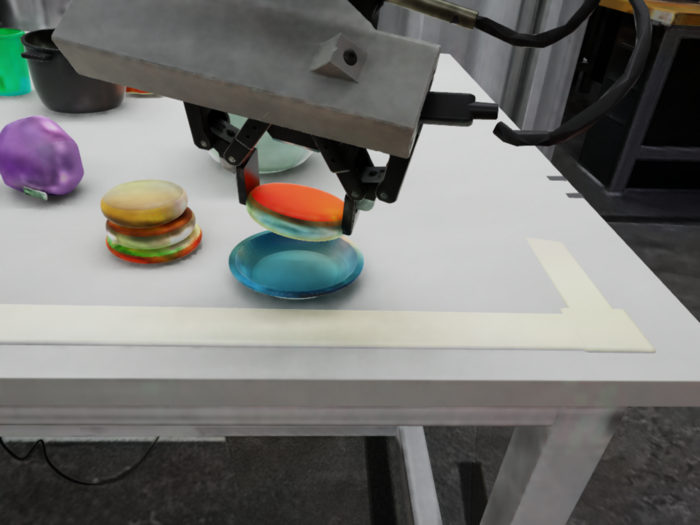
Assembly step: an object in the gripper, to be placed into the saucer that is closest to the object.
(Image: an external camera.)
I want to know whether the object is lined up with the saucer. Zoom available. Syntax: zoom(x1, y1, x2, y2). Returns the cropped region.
zoom(150, 120, 370, 340)
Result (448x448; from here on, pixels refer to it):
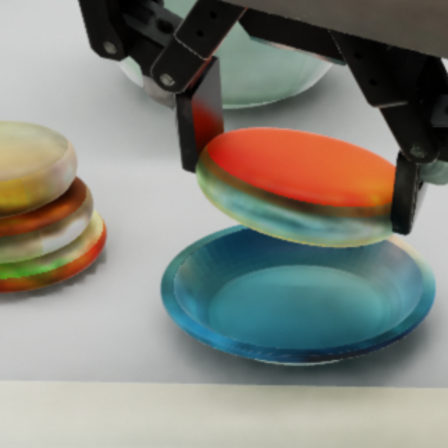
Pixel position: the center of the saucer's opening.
[299, 280]
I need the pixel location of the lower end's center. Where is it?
[299, 209]
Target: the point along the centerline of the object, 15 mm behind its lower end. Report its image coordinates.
[307, 170]
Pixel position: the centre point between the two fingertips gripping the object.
[302, 197]
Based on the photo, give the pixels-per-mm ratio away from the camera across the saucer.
1.5
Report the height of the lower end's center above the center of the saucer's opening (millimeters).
29.5 mm
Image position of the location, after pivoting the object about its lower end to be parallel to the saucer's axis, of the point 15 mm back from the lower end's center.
[299, 171]
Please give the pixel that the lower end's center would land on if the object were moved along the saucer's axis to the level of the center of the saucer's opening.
[299, 280]
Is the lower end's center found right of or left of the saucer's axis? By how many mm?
right, 0.1 mm
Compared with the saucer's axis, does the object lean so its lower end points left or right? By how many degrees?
left, 10°
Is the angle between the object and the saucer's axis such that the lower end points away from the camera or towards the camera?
towards
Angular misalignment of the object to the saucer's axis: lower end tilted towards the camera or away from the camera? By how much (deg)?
towards, 6°
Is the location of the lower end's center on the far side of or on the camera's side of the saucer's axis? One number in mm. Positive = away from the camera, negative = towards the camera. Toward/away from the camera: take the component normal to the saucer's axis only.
0.1
